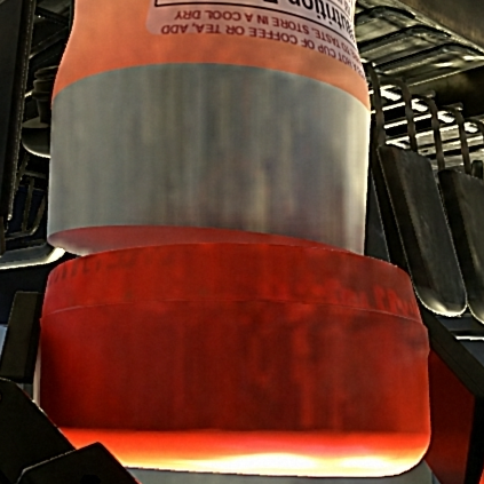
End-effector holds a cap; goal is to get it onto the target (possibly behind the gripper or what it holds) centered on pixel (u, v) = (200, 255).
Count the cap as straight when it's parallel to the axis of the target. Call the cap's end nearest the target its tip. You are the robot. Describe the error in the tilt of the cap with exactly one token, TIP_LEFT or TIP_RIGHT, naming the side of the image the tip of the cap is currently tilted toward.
TIP_LEFT

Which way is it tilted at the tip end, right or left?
left

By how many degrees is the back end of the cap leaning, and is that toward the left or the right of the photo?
3°, toward the right.

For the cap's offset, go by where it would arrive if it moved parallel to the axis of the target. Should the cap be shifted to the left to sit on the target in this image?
Yes

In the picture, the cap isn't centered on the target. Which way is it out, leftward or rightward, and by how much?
Rightward, 5 mm

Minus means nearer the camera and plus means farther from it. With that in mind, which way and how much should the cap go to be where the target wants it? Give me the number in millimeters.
+5 mm

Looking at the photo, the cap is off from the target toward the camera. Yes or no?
Yes

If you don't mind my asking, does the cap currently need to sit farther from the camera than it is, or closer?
farther

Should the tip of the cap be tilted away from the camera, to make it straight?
No

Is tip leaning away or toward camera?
away

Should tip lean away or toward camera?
toward
